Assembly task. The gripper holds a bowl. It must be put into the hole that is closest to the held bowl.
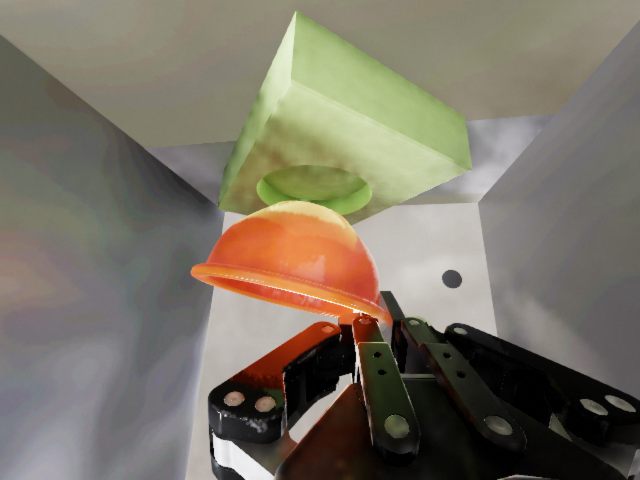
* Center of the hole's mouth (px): (314, 196)
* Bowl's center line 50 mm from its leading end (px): (290, 297)
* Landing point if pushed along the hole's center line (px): (312, 185)
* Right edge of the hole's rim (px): (370, 199)
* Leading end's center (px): (310, 219)
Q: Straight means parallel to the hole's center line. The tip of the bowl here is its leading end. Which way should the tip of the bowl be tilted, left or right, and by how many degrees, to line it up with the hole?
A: Left, 11 degrees
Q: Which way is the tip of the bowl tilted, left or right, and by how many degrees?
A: Right, 11 degrees
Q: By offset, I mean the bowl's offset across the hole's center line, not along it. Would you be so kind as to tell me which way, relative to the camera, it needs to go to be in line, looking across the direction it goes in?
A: Away from the camera
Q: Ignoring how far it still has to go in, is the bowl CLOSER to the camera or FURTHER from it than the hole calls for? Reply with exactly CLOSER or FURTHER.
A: CLOSER
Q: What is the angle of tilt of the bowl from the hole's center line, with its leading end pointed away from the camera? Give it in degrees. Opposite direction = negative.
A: 1
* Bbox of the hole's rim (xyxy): [256, 164, 371, 217]
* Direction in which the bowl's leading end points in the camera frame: [0.22, -0.92, 0.32]
